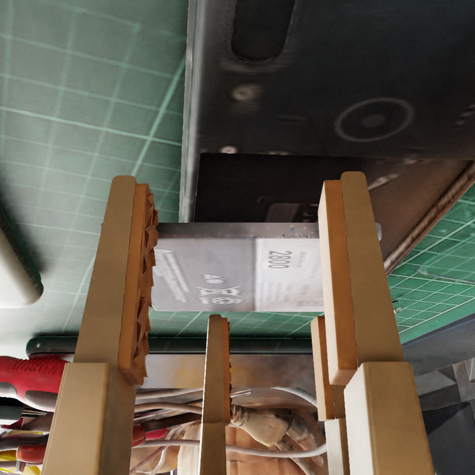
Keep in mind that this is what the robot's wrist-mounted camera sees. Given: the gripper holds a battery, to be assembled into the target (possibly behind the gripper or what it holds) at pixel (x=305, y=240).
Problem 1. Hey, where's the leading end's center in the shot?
[241, 270]

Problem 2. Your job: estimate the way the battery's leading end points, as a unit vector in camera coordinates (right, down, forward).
[0.02, -0.95, 0.33]

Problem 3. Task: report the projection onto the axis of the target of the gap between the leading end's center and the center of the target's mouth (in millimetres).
6.5 mm

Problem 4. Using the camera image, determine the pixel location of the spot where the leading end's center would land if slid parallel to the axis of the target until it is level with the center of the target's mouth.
[240, 249]

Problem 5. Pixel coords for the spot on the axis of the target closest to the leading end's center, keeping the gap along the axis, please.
[307, 262]

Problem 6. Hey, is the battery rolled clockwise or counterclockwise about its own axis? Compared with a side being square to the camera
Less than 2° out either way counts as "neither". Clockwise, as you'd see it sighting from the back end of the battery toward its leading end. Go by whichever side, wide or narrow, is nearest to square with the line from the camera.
neither

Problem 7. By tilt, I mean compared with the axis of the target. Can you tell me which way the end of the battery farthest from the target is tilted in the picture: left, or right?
Left

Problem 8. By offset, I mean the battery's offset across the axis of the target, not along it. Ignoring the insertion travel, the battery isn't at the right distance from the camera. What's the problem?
It's too far from the camera.

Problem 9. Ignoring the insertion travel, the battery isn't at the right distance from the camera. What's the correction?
Bring it closer to the camera.

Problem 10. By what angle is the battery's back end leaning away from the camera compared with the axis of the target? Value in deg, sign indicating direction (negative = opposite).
7

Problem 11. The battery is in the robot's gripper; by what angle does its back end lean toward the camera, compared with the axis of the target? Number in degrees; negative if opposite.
-7

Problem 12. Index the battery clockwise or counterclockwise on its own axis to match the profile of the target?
clockwise
